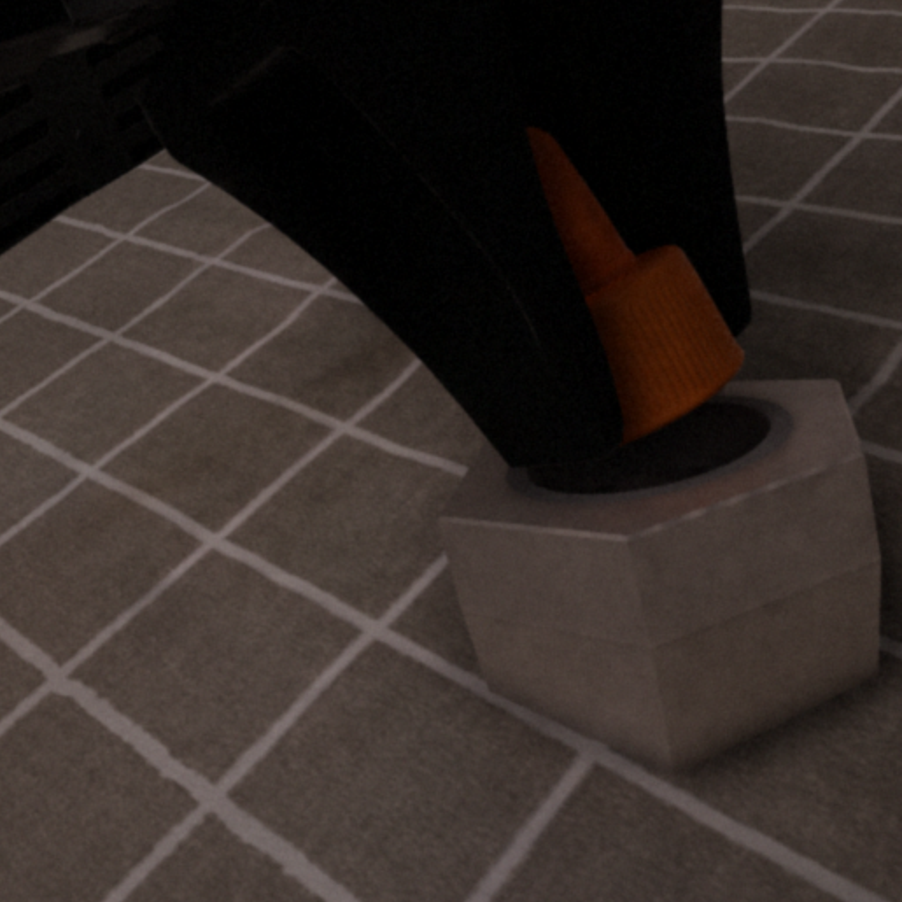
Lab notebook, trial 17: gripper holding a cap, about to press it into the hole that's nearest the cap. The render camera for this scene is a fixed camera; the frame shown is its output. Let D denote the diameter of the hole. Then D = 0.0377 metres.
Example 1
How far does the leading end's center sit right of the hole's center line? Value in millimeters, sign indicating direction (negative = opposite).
+2.1
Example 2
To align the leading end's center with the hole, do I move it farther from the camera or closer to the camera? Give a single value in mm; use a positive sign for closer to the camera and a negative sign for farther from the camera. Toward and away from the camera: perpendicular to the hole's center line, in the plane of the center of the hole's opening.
+3.1
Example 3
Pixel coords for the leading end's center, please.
[650, 402]
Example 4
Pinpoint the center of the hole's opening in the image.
[645, 444]
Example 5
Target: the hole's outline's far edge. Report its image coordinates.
[638, 410]
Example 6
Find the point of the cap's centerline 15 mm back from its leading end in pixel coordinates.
[605, 318]
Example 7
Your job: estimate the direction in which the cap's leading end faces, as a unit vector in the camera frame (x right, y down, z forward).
[0.50, 0.85, 0.19]
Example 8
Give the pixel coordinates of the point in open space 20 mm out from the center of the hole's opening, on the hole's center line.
[618, 320]
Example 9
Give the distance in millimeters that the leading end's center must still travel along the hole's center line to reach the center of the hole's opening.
5.6 mm
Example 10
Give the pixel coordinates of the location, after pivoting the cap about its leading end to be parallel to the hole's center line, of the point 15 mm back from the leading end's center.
[630, 309]
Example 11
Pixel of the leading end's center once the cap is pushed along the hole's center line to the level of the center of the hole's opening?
[657, 435]
